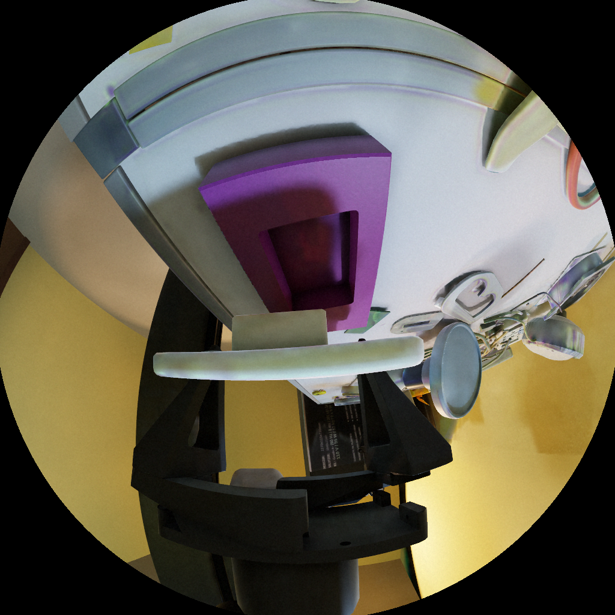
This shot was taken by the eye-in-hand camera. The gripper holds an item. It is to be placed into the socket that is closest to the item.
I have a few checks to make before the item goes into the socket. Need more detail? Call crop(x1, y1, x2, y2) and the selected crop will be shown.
crop(100, 130, 430, 460)
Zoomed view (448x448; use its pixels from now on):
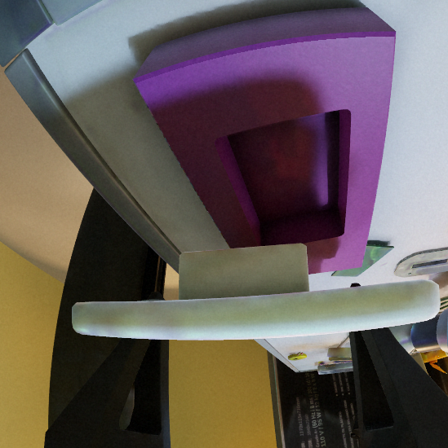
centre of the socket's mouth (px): (294, 197)
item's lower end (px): (251, 268)
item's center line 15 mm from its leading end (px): (253, 311)
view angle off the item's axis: 77.1°
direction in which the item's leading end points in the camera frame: [-0.06, -0.95, 0.31]
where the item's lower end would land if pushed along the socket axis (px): (250, 231)

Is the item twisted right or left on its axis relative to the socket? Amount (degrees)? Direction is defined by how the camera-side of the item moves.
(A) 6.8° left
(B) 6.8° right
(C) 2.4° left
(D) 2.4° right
B

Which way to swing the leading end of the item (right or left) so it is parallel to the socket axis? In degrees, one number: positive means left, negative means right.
+0.4

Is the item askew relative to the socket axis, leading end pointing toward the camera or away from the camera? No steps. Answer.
toward

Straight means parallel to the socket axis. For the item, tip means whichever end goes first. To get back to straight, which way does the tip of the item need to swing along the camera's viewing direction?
Away from the camera

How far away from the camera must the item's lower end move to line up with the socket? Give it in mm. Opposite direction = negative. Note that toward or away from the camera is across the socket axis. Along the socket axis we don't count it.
-18.3

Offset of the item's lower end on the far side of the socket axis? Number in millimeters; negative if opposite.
+18.3

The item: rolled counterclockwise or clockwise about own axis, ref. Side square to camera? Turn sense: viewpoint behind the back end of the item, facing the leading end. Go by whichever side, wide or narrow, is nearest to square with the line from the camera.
counterclockwise
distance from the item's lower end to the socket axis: 24.3 mm
